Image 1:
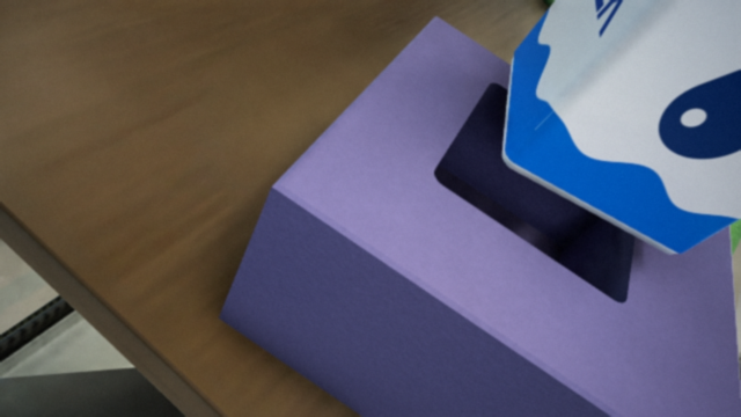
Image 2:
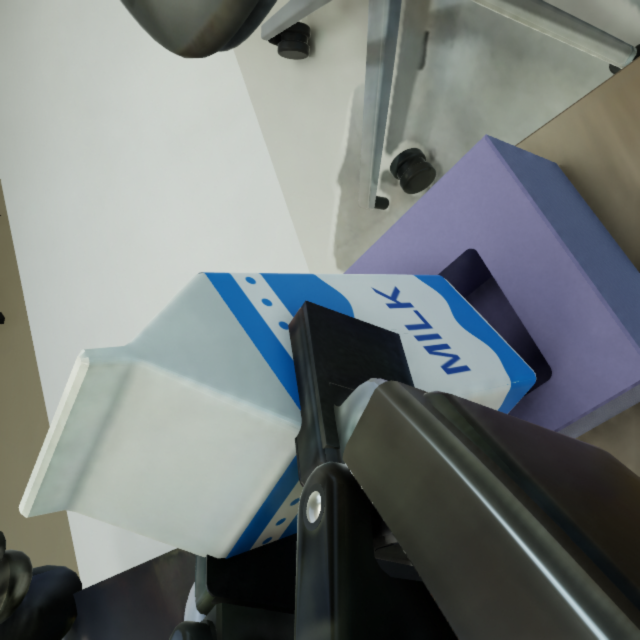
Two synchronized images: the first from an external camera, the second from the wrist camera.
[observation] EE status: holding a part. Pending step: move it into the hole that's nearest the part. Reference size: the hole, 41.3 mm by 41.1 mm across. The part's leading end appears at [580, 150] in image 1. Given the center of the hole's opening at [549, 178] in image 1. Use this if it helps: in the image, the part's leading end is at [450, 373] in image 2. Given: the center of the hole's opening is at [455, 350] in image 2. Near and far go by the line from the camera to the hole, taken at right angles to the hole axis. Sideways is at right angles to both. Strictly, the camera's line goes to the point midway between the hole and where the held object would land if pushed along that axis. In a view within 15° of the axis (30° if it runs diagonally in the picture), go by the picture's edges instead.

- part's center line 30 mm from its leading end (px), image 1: [708, 34]
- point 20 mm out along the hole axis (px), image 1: [619, 106]
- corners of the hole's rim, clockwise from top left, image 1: [491, 78], [642, 179], [626, 308], [430, 177]
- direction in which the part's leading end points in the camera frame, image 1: [-0.43, 0.56, 0.71]
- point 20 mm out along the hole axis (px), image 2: [413, 353]
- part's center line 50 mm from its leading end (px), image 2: [315, 396]
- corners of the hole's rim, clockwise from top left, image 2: [373, 330], [472, 244], [557, 375], [439, 452]
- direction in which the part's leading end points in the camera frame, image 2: [0.71, -0.04, 0.70]
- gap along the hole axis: 5.5 mm
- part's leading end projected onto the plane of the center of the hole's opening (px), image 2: [460, 372]
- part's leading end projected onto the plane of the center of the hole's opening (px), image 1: [563, 168]

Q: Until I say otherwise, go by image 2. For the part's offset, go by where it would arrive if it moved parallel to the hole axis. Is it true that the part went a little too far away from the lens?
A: No

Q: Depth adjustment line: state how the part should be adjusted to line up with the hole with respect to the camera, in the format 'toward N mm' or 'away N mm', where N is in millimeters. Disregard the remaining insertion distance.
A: away 0.9 mm

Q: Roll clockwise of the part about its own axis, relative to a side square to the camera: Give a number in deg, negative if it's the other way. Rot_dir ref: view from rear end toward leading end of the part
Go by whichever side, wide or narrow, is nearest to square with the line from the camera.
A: -36

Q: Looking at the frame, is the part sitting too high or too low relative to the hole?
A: Too low

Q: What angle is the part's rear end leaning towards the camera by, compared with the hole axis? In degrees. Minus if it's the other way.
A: -3

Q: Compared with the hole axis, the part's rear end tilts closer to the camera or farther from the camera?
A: farther

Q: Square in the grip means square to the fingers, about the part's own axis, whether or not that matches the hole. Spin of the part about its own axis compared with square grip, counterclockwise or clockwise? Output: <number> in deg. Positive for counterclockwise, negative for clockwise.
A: 4

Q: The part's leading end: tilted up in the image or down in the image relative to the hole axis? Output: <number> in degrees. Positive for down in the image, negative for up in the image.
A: -2

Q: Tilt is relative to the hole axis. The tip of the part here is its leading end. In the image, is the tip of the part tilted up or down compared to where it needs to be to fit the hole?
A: up

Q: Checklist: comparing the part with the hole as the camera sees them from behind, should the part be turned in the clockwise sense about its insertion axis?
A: Yes

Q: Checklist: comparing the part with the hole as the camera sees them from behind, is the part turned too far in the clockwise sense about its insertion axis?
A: No
